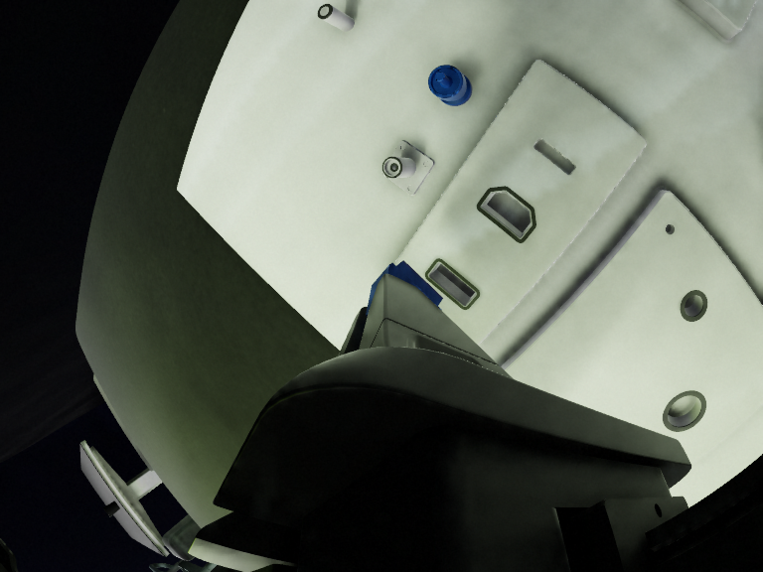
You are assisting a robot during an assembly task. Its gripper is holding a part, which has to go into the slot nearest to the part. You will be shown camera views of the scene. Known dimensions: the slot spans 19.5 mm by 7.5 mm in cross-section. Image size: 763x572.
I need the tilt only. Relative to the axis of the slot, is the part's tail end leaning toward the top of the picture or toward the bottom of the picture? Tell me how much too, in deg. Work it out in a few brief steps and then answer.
Leading end at [417, 285]
10 mm back along its center line: [407, 296]
If it were straight, that would be at [405, 295]
The difference has a component of 1.5 px toward the bottom of the picture
At about 3.1 px/mm, that's 1.5 / 3.1 = 0.5 mm
Its tail end leans asin(0.5 / 10) = 3° that way, so its leading end points toward the top of the picture
Answer: Down, 3°
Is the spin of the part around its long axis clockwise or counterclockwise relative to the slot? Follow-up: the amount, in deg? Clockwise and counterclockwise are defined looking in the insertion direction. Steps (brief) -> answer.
Across its leading end, its midline runs from [397, 266] to [436, 304]
Matched to the slot, that would run from [395, 268] to [438, 302]
So it's rolled about 6° clockwise
Answer: Clockwise, 6°
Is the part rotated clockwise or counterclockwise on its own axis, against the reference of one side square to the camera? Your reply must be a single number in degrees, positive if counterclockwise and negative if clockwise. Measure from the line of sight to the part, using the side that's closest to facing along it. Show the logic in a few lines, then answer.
Across its leading end, its midline runs from [397, 266] to [436, 304]
Square to the camera, that would run from [397, 267] to [437, 304]
So it's rolled about 1° clockwise
Answer: -1
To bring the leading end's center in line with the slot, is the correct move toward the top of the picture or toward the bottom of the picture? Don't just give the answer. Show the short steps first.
Leading end at [417, 285], slot at [452, 284]
Gap along the axis ≈ 29.1 mm
Pushed straight in, it lands at [442, 264]
Its miss has a component of 18.4 px toward the top of the picture
Scale that way ≈ 2.39 px/mm
Offset = 18.4 / 2.39 = 7.7 mm
Answer: Down
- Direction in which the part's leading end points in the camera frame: [0.40, -0.34, 0.85]
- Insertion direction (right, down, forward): [0.43, -0.29, 0.86]
